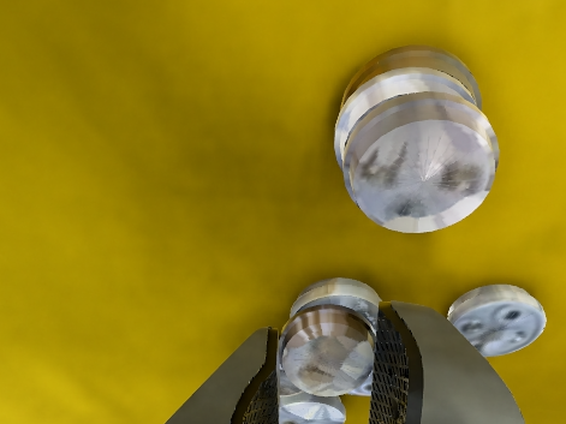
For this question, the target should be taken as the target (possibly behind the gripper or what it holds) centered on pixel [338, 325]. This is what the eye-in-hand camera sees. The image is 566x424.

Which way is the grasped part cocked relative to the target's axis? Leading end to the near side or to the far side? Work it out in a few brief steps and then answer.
If it were straight, the grasped part would be seen about 56° from end-on
It's seen about 37° from end-on
Its tail end leans 56 - 37 = 19° to the near side, so its leading end points to the far side
So: far side

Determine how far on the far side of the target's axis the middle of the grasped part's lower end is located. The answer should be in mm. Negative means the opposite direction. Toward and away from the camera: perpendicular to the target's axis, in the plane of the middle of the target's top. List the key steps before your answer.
Leading end at (327, 345), target at (338, 325)
Gap along the axis ≈ 4.1 mm
Pushed straight on, it lands at (327, 332)
Its miss has a component of 6.6 px to the far side
Scale that way ≈ 2.24 px/mm
Offset = 6.6 / 2.24 = 2.9 mm
So: 2.9

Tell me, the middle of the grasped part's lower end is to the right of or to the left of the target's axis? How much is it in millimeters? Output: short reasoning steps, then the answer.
Leading end at (327, 345), target at (338, 325)
Gap along the axis ≈ 4.1 mm
Pushed straight on, it lands at (327, 332)
Its miss has a component of 11.4 px left
Scale that way ≈ 3.76 px/mm
Offset = 11.4 / 3.76 = 3.0 mm
So: left, 3.0 mm

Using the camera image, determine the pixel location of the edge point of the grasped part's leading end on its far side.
(329, 383)

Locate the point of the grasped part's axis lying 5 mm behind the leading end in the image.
(328, 357)

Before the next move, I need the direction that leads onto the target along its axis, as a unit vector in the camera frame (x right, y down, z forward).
[0.00, -0.69, 0.73]

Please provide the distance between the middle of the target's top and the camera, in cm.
13.2 cm

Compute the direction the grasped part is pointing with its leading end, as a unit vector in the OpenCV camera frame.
[-0.01, -0.41, 0.91]

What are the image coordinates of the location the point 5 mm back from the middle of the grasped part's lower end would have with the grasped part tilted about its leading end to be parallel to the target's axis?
(327, 361)
